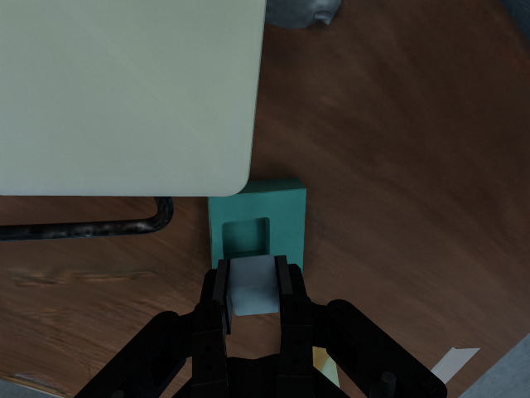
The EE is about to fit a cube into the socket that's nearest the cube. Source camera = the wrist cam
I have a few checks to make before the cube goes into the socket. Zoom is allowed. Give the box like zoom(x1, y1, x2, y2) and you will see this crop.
zoom(190, 170, 320, 300)
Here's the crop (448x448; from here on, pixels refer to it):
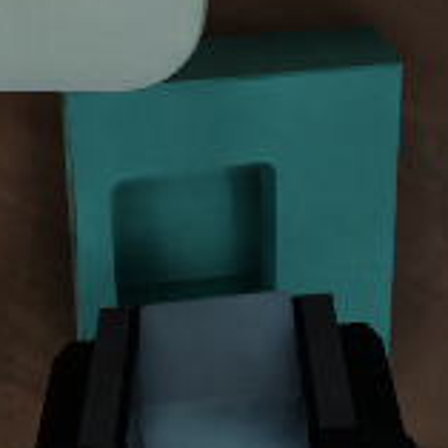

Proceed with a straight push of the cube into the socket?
Not yet. Swing the cube's back end 12° right and 13° toward the camera, pivoting on its leading end. Roll it 5° clockwise, as seen from its back end. Shift the cube 2.7 mm toward the camera. Then push it straight in.

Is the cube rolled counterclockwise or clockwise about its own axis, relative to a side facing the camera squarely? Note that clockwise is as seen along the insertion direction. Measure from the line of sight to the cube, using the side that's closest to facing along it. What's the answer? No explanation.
counterclockwise

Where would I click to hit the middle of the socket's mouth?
[195, 245]

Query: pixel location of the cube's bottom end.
[219, 343]

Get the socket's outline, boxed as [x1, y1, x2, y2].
[109, 161, 276, 327]

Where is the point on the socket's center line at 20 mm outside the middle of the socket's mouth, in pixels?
[215, 305]

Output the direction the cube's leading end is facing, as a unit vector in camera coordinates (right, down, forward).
[-0.05, -0.64, 0.76]

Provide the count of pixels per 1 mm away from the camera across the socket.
4.7

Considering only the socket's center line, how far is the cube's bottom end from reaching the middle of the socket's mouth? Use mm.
26.9 mm

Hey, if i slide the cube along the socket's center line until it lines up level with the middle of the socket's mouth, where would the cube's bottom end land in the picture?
[193, 259]
